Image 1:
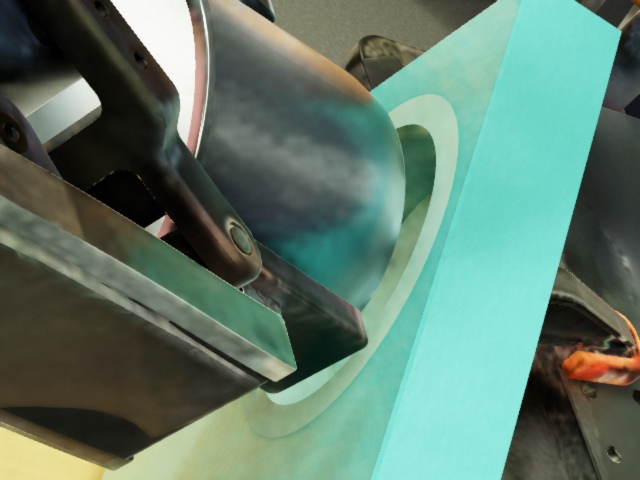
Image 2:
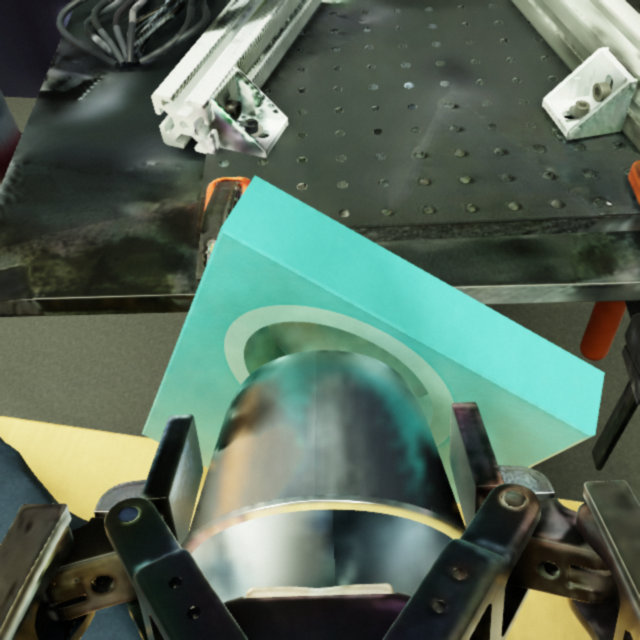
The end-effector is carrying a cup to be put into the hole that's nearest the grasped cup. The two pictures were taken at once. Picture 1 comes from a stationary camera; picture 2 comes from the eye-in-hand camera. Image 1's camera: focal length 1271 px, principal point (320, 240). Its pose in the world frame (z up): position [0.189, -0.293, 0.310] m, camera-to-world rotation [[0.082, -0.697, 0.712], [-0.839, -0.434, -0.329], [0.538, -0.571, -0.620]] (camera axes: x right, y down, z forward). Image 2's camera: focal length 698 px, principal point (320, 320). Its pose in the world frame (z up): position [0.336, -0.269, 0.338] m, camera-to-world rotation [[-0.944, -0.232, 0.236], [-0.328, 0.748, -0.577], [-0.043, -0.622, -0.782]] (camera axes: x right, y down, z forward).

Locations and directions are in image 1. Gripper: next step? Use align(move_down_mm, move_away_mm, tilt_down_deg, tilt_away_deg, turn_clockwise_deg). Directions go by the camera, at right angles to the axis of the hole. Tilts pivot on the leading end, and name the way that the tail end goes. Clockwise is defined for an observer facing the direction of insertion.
align(5.1, 5.2, -10, 20, 0)
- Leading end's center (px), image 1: (316, 219)
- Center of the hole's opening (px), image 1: (343, 261)
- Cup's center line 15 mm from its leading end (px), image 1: (258, 202)
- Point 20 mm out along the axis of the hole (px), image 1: (264, 219)
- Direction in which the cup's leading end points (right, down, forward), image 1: [0.77, 0.22, 0.60]
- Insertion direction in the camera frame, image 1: [0.84, 0.45, 0.31]
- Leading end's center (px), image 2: (324, 405)
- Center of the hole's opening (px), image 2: (335, 388)
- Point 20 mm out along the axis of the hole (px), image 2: (314, 438)
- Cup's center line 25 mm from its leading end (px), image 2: (325, 474)
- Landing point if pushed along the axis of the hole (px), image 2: (336, 376)
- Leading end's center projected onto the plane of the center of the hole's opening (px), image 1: (361, 244)
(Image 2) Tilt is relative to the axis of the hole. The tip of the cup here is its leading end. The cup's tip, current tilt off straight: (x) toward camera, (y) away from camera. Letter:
y
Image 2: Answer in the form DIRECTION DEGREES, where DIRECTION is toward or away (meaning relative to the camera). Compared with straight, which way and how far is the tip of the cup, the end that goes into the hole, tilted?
away 10
